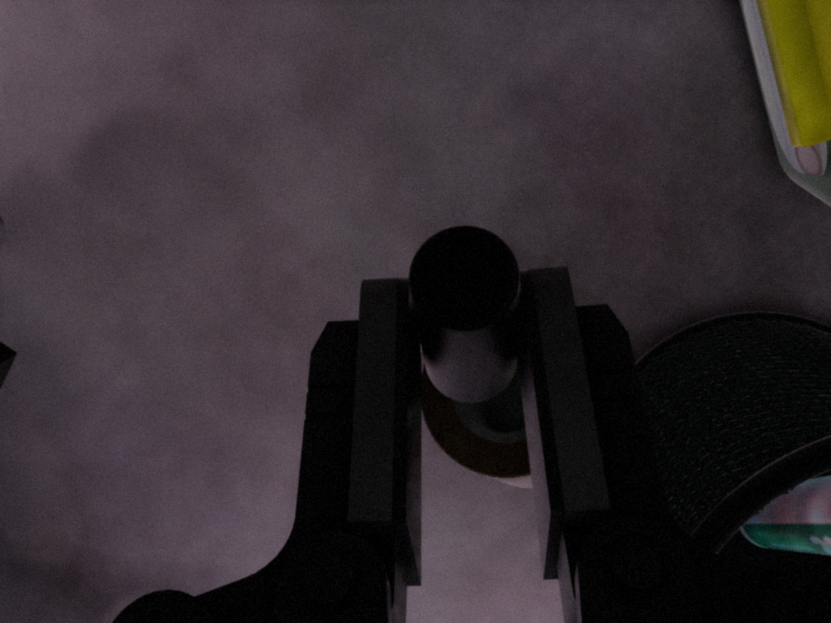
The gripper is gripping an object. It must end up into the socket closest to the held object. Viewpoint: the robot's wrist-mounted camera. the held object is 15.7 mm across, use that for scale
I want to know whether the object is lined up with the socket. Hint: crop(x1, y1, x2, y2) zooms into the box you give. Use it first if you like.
crop(290, 210, 570, 490)
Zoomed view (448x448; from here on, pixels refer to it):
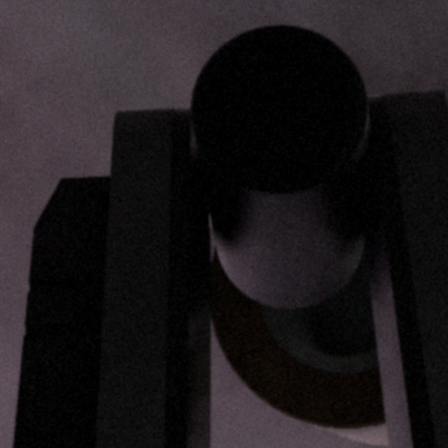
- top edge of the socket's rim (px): (342, 214)

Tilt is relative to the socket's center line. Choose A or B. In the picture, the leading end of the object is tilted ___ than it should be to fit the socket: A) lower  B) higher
A

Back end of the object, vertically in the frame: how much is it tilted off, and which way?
2°, up

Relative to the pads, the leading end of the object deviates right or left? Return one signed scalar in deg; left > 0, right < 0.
0
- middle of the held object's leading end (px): (289, 236)
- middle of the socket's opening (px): (344, 284)

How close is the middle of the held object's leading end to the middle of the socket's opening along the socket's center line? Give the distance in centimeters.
Unclear when looking along the axis: roughly 1.00 to 2.80 cm. A side view would help.
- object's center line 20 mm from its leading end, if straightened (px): (249, 194)
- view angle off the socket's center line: 12 degrees

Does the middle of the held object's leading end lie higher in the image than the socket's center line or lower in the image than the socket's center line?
higher
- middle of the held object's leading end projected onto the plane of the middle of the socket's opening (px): (322, 270)
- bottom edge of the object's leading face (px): (290, 309)
